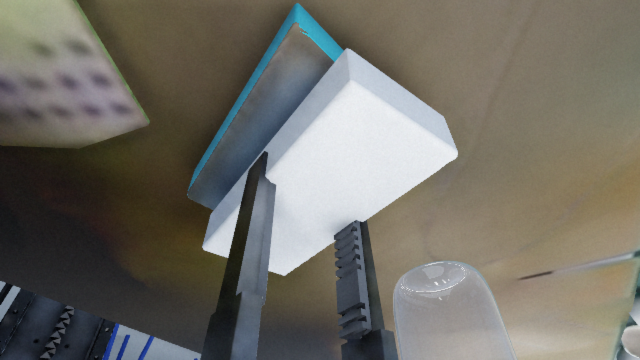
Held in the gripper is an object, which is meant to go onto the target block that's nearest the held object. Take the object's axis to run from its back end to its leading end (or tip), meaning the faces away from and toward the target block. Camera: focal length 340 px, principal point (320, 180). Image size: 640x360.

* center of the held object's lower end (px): (309, 174)
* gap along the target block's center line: 13.0 mm
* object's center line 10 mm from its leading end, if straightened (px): (309, 192)
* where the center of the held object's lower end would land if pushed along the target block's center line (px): (309, 153)
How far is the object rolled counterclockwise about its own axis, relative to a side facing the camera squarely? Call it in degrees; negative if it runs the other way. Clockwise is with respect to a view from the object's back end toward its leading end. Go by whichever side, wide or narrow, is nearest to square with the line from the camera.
-34
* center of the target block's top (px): (270, 158)
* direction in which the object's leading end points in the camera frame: [-0.01, -0.75, 0.67]
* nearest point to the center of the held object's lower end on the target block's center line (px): (268, 179)
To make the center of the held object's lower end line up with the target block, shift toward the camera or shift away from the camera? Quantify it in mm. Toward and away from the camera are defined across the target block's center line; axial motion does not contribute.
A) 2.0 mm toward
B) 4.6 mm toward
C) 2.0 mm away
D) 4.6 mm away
D
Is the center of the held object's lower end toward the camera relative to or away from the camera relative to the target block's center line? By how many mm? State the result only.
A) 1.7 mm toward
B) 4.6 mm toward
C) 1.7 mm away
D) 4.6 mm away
B
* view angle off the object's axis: 47 degrees
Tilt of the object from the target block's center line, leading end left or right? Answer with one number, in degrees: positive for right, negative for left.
0
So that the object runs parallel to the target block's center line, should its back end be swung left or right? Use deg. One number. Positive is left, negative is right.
0
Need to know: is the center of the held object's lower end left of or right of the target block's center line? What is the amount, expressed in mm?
17.2 mm right
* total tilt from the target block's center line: 1 degree
